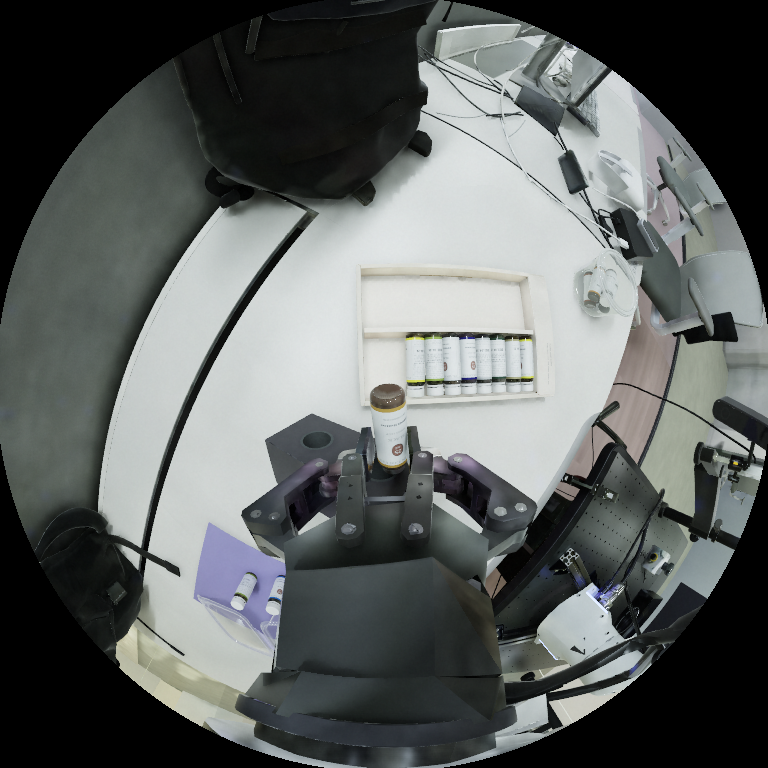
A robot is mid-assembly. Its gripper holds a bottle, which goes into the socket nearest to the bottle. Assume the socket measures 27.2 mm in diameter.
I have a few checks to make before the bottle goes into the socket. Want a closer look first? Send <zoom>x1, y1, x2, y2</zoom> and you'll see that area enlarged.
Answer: <zoom>340, 360, 490, 510</zoom>
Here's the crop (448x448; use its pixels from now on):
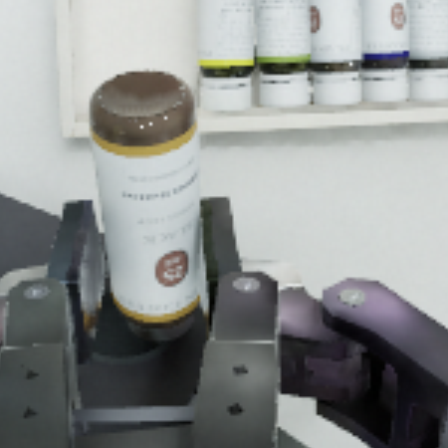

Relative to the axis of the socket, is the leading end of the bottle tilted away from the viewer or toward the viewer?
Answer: away

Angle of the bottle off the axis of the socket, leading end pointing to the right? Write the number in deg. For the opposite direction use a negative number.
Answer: 5

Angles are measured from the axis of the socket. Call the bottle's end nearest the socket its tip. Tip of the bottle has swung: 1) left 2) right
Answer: 2
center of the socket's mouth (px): (120, 323)
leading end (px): (160, 316)
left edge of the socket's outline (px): (70, 321)
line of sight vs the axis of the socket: 49 deg
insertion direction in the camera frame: [-0.01, 0.92, 0.39]
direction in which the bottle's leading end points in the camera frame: [0.08, 0.85, 0.51]
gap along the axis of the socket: 2.2 mm
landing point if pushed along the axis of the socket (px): (159, 322)
